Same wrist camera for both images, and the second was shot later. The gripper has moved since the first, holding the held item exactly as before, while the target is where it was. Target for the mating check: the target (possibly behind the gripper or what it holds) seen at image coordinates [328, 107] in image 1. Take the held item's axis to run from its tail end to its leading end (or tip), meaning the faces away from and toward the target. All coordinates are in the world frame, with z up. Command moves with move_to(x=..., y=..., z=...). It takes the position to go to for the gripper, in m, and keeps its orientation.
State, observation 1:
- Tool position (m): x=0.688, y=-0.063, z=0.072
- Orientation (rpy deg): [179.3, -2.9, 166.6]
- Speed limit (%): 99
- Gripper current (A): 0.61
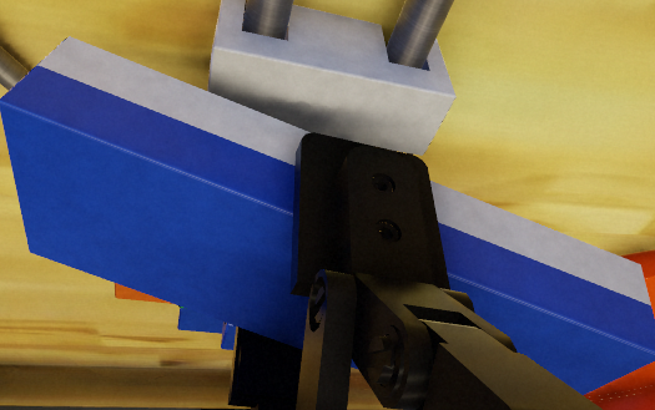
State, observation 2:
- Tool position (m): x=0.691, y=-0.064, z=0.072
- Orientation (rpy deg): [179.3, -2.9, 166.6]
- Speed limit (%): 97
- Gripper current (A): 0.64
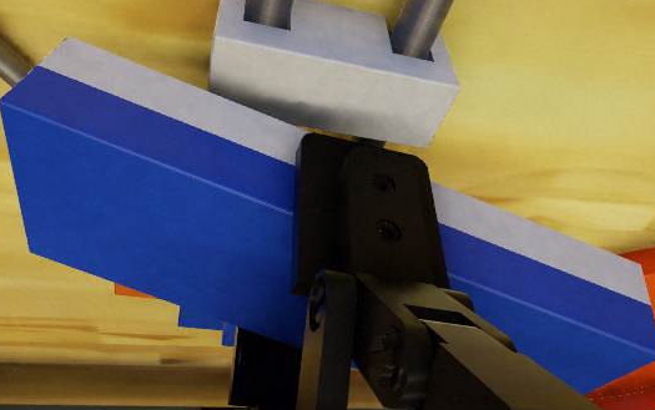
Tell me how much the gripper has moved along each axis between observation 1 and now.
x=0.003, y=-0.001, z=0.000
